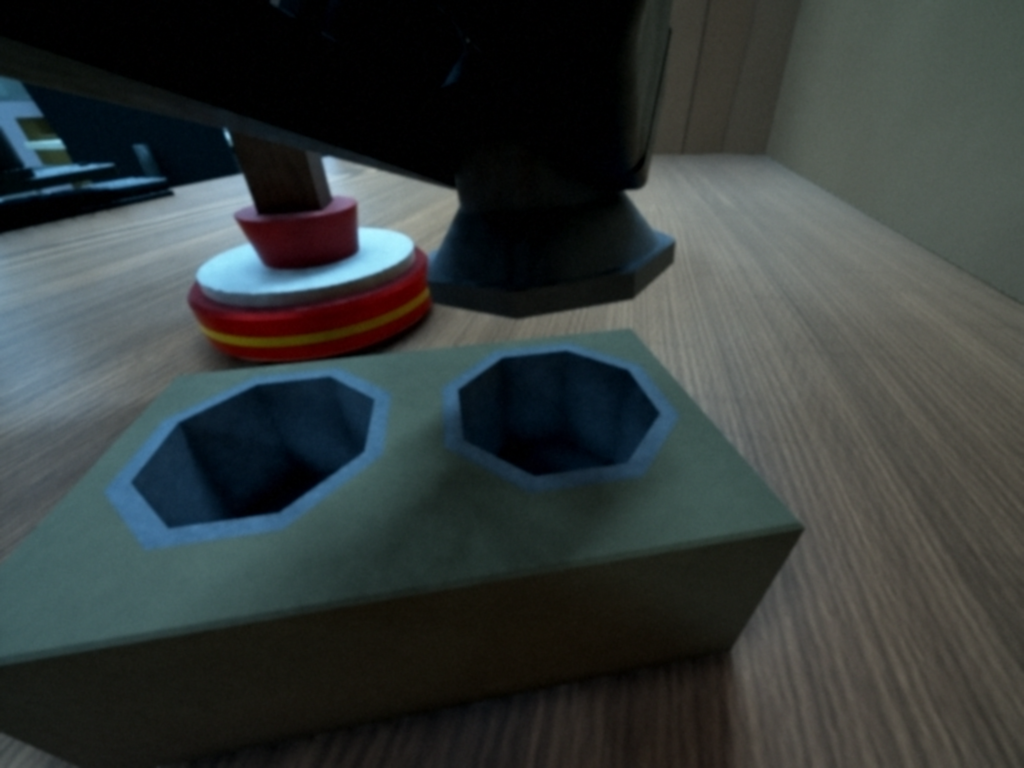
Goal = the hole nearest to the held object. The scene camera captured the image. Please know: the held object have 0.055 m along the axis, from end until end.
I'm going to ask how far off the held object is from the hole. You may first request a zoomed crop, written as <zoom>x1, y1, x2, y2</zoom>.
<zoom>220, 50, 820, 650</zoom>
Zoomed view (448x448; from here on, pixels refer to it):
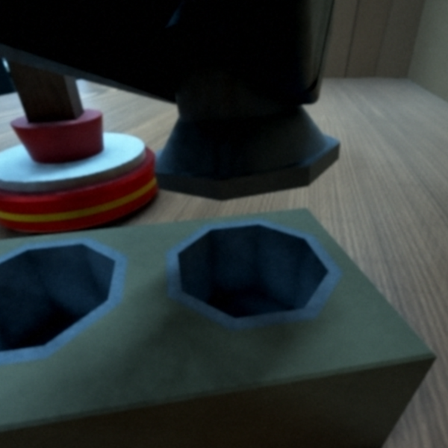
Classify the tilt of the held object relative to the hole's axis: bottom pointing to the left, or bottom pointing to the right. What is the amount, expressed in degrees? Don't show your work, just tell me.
5° right
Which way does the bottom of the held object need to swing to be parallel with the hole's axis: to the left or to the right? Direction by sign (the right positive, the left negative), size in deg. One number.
-5
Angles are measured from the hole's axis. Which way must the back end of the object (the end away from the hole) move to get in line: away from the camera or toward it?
Toward it
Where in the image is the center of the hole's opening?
(249, 262)
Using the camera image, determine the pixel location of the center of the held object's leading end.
(242, 164)
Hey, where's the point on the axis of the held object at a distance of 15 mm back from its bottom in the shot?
(236, 88)
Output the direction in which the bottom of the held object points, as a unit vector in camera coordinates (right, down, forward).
[0.12, 0.84, 0.53]
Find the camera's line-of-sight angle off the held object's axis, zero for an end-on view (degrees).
73
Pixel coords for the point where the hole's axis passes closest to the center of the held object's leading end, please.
(252, 165)
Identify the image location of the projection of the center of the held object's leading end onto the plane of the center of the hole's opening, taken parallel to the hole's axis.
(240, 261)
